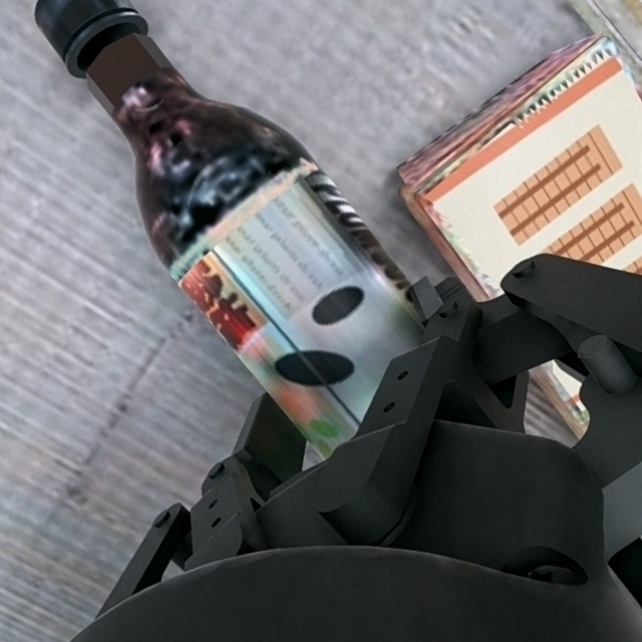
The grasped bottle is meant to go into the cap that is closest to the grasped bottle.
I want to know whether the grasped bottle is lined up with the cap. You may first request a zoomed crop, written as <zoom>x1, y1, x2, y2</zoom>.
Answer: <zoom>0, 0, 370, 370</zoom>
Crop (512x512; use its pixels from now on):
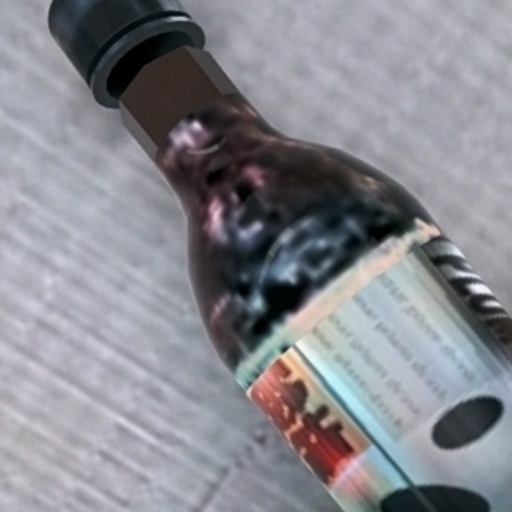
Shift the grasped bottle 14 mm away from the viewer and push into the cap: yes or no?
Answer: No. Swing the grasped bottle's rear end 4° to the left, pivoting on its leading end. Then make that move, and guide it straight in.
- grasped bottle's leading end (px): (164, 87)
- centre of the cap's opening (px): (150, 66)
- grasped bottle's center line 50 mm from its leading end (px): (308, 265)
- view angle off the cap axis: 66°
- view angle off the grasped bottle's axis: 66°
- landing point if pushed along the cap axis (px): (132, 41)
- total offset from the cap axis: 14 mm
